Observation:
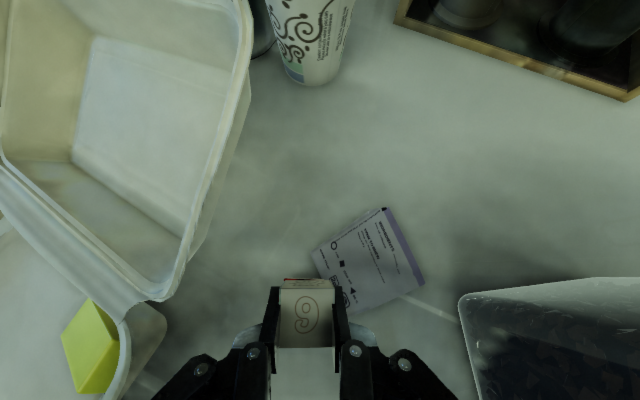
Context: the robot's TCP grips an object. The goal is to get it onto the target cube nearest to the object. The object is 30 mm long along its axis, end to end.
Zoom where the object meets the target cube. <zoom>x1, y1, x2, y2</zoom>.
<zoom>260, 260, 370, 370</zoom>
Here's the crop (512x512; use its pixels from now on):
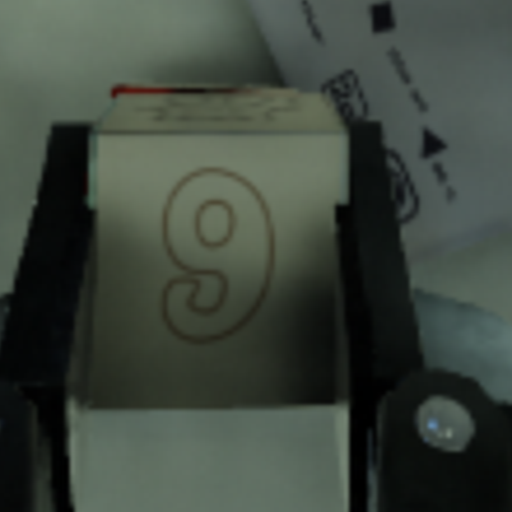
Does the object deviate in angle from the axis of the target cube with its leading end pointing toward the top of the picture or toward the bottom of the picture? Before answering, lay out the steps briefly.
Leading end at (220, 203)
30 mm back along its center line: (217, 267)
If it were straight, that would be at (211, 237)
The difference has a component of 30.5 px toward the bottom of the picture
At about 9.66 px/mm, that's 30.5 / 9.66 = 3.2 mm
Its back end leans asin(3.2 / 30) = 6° that way, so its leading end points toward the top of the picture
=> Up
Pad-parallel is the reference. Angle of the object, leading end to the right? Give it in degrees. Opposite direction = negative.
0
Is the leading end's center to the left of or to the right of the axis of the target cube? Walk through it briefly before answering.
Leading end at (220, 203), target cube at (202, 195)
Gap along the axis ≈ 6.8 mm
Pushed straight on, it lands at (222, 197)
Its miss has a component of 19.9 px to the right
Scale that way ≈ 6.88 px/mm
Offset = 19.9 / 6.88 = 2.9 mm
=> Right
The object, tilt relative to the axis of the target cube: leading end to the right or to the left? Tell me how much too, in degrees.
Left, 1 deg
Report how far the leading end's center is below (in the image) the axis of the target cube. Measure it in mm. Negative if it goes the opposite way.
0.3
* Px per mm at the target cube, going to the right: 6.9
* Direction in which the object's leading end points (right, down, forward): [-0.04, 0.19, 0.98]
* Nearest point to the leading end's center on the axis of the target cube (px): (200, 201)
